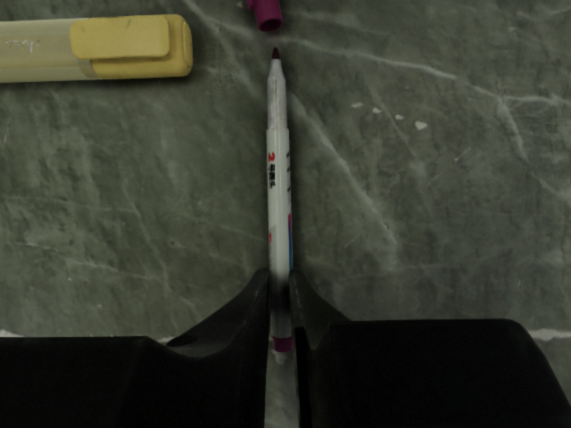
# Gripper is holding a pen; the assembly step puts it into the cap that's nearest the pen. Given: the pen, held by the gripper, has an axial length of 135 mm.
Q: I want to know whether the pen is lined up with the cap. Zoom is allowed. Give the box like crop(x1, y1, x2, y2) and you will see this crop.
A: crop(220, 0, 350, 130)
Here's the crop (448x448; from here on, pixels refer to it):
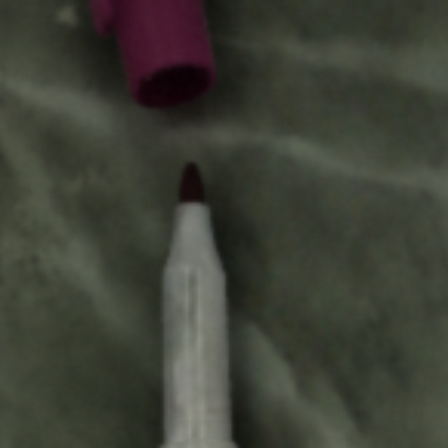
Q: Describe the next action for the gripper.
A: Tilt the pen's back end 11° right and 3° away from the camera, pivoting on its leading end. Shift the pen 1.9 mm towards the camera. Then push it straight in.
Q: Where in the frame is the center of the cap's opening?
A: (174, 86)
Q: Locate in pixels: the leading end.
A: (191, 163)
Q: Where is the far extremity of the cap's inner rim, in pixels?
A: (178, 103)
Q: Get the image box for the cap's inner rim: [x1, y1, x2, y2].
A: [137, 66, 211, 106]
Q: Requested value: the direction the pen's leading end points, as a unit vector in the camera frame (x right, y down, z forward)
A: [-0.02, -1.00, -0.08]
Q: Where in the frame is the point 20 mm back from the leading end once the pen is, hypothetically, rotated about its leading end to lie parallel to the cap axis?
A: (226, 323)
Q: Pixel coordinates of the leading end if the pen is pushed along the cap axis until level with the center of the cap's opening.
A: (175, 93)
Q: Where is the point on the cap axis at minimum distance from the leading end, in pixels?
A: (189, 157)
